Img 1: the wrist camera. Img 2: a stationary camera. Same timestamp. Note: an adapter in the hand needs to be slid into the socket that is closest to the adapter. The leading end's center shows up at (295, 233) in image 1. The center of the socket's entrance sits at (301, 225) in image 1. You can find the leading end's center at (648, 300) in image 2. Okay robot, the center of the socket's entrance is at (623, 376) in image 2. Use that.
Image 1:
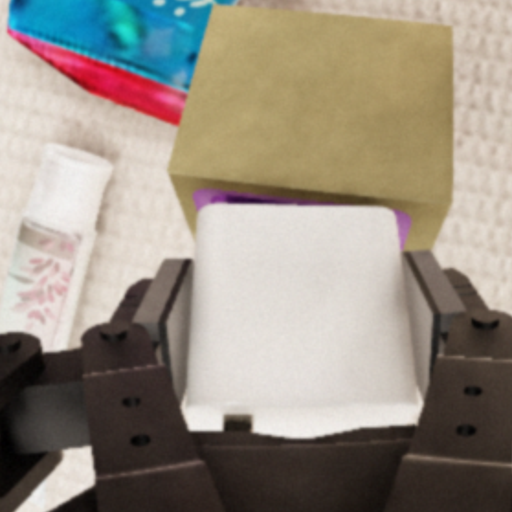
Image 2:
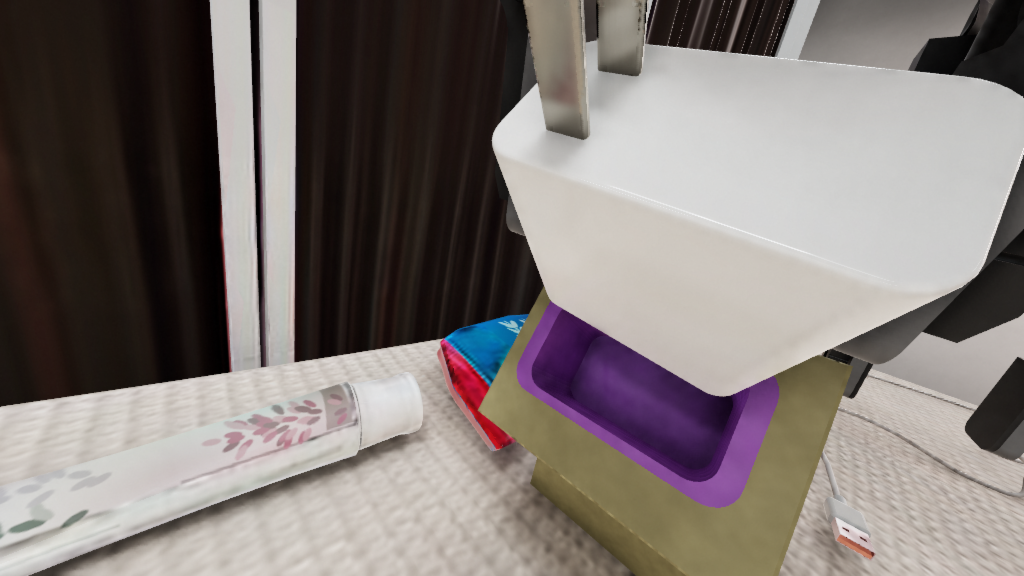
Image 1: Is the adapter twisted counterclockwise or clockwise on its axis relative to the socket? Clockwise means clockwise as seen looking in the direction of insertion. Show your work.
Across its leading end, its midline runs from (198, 230) to (389, 234)
Matched to the socket, that would run from (199, 235) to (390, 229)
So it's rolled about 5° clockwise
Answer: clockwise
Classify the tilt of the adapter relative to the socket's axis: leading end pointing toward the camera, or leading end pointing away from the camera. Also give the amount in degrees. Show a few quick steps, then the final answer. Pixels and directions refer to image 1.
If it were straight, the adapter would be seen about 67° from end-on
It's seen about 58° from end-on
Its tail end leans 67 - 58 = 9° toward the camera, so its leading end points away from the camera
Answer: 9° away
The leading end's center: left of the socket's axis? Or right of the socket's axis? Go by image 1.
left
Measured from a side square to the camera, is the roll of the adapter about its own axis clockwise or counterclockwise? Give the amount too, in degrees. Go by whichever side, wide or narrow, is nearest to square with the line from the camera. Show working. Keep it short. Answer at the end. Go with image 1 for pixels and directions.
Across its leading end, its midline runs from (198, 230) to (389, 234)
Square to the camera, that would run from (199, 235) to (390, 229)
So it's rolled about 6° clockwise
Answer: 6° clockwise
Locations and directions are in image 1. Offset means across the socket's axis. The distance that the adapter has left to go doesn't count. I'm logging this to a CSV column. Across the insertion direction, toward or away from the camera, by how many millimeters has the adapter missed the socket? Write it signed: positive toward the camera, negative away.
18.7
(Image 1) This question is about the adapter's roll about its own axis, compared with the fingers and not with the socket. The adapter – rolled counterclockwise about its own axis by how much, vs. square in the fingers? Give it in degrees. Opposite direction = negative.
-6
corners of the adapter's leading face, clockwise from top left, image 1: (196, 201), (399, 205), (379, 259), (200, 256)
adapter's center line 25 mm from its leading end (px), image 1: (297, 323)
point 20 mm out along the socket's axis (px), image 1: (291, 291)
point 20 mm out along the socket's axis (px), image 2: (607, 361)
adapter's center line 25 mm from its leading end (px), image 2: (664, 242)
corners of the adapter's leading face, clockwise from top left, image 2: (591, 226), (783, 306), (730, 408), (539, 295)
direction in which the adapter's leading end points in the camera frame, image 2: [0.26, 0.45, 0.86]
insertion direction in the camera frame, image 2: [0.46, 0.39, 0.80]
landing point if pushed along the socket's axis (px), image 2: (653, 314)
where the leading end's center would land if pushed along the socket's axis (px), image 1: (300, 196)
